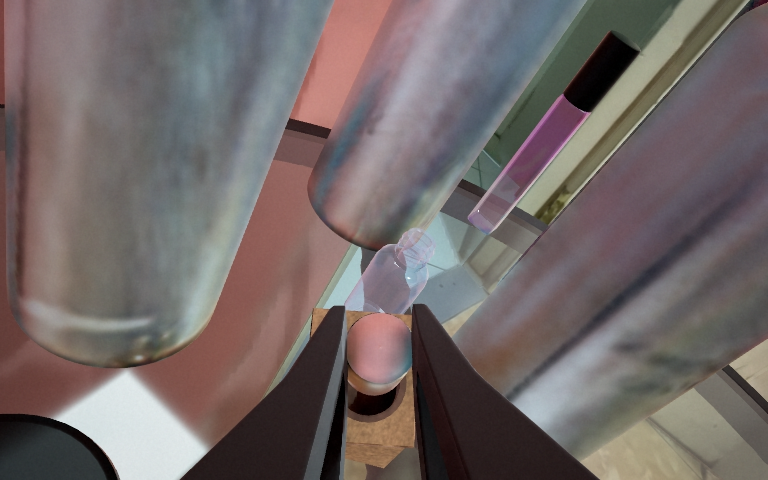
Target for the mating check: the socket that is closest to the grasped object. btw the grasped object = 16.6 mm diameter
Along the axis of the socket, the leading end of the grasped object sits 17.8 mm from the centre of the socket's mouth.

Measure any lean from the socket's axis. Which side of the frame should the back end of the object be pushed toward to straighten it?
Left
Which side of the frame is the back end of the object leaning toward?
Right
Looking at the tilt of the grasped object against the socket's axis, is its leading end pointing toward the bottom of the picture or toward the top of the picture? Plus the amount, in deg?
1° down
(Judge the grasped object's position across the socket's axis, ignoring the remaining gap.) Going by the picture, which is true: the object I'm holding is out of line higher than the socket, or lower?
higher
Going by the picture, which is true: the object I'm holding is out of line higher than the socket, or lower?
higher
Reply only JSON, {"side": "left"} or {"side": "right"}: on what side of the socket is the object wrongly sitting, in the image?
{"side": "right"}
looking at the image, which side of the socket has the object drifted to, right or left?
right
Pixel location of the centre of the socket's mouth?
[368, 382]
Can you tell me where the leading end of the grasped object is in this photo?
[373, 363]
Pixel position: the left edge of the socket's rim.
[336, 382]
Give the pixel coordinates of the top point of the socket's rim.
[368, 350]
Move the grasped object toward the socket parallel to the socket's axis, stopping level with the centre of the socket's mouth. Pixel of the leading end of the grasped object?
[371, 372]
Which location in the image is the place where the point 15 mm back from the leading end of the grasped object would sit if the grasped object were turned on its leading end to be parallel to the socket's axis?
[376, 354]
